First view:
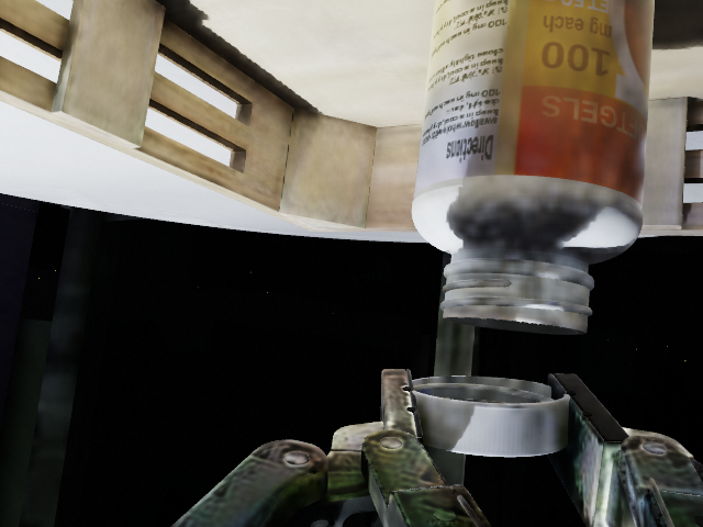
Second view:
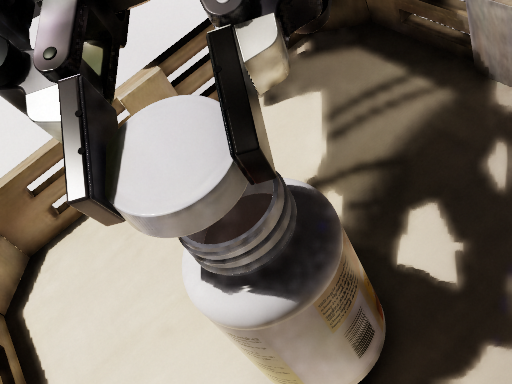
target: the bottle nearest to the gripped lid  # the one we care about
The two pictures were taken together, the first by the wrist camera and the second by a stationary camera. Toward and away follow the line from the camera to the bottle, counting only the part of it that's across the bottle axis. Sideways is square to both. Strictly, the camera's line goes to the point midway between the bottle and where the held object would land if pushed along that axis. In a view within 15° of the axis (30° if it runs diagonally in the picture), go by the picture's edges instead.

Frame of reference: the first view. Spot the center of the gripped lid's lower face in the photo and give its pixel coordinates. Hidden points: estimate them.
(484, 388)
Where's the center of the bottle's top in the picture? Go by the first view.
(512, 326)
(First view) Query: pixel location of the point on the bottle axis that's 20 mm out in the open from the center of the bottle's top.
(505, 407)
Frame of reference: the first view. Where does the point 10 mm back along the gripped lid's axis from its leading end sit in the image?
(483, 428)
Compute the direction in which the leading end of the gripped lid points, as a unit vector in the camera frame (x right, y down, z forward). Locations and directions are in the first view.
[0.02, -1.00, 0.03]
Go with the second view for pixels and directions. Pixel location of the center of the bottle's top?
(224, 199)
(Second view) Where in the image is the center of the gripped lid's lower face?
(183, 175)
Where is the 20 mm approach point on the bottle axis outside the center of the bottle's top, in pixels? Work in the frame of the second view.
(194, 156)
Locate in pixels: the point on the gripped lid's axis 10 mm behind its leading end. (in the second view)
(169, 154)
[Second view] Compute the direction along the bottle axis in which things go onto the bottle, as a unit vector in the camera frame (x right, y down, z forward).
[0.38, 0.60, 0.70]
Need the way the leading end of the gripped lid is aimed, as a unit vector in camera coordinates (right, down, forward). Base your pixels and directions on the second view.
[0.28, 0.54, 0.80]
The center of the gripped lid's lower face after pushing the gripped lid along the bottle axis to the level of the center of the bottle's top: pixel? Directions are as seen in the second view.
(209, 208)
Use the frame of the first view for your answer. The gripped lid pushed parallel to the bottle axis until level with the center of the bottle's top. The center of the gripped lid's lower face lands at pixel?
(490, 323)
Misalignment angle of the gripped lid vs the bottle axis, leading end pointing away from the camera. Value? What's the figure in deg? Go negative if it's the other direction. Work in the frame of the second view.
8
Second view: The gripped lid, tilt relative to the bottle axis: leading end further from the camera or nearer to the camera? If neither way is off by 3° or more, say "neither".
further
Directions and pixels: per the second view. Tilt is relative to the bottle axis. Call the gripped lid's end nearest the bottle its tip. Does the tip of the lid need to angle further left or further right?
Further right
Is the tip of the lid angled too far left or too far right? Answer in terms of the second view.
Too far left
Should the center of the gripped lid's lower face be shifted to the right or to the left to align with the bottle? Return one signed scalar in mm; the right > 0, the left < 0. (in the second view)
5
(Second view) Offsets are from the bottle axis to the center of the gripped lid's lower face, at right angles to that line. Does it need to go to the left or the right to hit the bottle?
right
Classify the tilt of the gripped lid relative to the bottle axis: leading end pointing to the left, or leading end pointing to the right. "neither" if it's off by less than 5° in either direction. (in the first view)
neither
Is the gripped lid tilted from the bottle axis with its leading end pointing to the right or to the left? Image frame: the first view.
left
